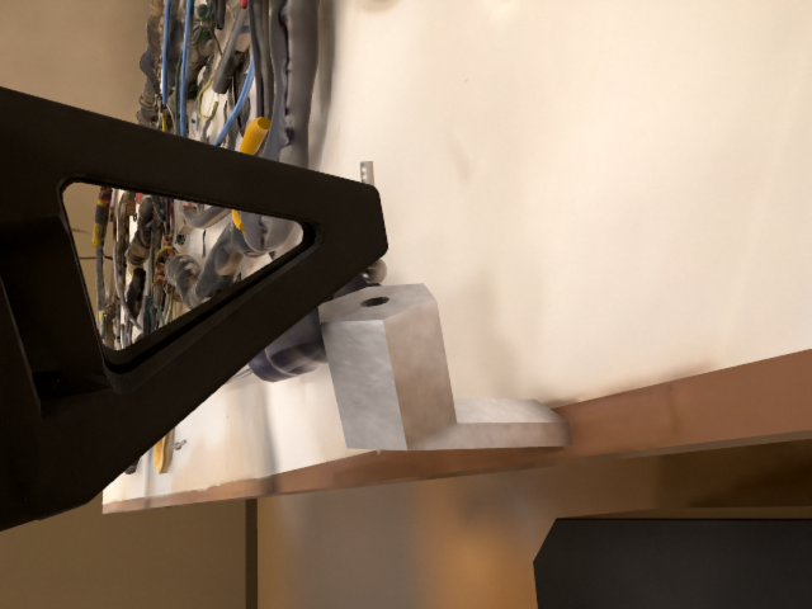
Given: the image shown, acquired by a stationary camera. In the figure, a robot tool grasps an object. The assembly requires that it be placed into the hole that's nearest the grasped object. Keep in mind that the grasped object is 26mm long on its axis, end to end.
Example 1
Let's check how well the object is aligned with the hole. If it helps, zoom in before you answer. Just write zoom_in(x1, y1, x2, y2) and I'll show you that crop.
zoom_in(270, 120, 510, 360)
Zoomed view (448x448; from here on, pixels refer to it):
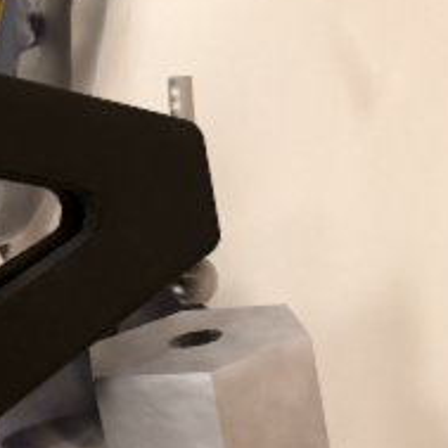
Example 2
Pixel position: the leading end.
(195, 302)
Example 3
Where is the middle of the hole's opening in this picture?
(195, 338)
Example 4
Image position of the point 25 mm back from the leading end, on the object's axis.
(182, 85)
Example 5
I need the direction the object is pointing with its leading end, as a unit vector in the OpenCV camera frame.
[0.05, 0.99, 0.13]
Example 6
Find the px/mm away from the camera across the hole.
2.3
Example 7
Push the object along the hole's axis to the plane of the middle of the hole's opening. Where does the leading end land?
(201, 337)
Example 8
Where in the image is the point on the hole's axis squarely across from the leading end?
(188, 303)
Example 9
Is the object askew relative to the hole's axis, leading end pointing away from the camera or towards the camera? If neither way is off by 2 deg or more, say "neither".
Towards
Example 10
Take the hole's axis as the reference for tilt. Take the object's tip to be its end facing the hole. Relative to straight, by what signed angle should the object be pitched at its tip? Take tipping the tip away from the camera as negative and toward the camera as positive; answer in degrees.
-9°
